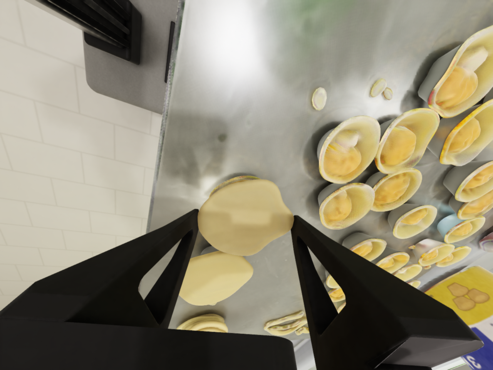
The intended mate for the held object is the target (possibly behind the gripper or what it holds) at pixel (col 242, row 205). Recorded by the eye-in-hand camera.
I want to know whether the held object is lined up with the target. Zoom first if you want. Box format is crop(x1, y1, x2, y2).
crop(170, 110, 320, 260)
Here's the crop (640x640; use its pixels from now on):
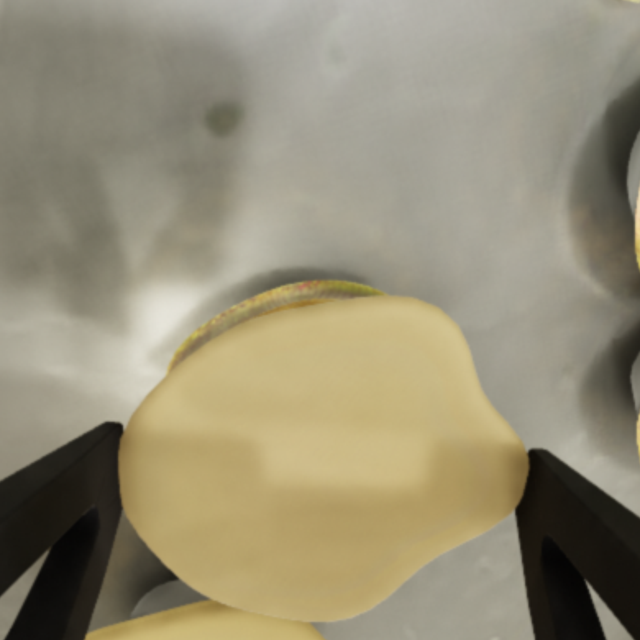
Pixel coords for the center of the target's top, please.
(309, 408)
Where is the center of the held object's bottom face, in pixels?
(333, 448)
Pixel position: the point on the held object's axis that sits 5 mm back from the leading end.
(332, 467)
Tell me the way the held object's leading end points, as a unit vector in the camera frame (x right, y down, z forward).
[0.03, -0.48, 0.87]
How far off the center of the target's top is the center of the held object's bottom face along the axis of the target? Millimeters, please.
9.4 mm
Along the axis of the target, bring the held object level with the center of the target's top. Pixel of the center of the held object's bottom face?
(324, 416)
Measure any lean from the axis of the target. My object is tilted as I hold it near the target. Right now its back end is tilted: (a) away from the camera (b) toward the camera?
b
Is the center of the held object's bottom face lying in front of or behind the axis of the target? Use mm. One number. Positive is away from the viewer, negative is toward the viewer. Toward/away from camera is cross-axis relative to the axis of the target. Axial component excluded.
2.7
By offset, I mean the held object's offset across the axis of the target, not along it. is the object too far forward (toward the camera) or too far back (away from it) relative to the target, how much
too far back, 2.7 mm
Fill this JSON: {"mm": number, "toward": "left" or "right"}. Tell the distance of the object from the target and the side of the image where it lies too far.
{"mm": 2.4, "toward": "right"}
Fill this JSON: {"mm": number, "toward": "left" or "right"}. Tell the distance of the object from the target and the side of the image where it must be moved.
{"mm": 2.4, "toward": "left"}
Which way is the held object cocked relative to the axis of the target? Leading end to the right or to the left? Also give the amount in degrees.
11 degrees right
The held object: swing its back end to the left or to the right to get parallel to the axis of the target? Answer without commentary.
Right
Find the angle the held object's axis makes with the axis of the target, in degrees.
12
